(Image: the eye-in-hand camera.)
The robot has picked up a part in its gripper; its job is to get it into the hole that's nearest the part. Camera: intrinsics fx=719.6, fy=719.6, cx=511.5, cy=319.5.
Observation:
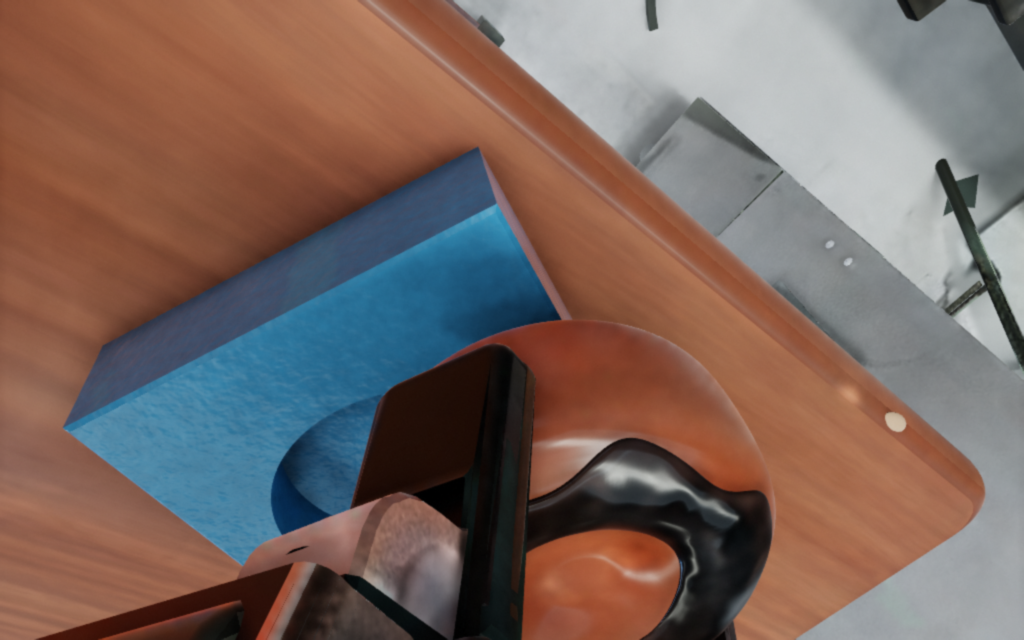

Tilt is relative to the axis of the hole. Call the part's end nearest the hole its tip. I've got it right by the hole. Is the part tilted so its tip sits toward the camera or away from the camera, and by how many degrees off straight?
Tip away from the camera, 2°

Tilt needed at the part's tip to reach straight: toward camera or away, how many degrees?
Toward, 2°

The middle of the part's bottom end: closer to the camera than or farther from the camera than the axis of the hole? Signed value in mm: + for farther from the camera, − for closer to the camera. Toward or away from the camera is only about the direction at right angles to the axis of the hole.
-30.8

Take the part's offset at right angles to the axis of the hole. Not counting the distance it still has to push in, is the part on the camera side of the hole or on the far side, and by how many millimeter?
On the camera side, 30.8 mm.

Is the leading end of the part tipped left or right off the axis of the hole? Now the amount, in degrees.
1° right
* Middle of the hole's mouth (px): (420, 498)
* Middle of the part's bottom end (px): (552, 461)
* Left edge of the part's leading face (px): (376, 490)
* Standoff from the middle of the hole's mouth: 24.4 mm
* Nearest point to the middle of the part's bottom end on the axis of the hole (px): (428, 598)
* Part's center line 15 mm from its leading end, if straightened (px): (573, 535)
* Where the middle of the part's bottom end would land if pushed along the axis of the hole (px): (525, 368)
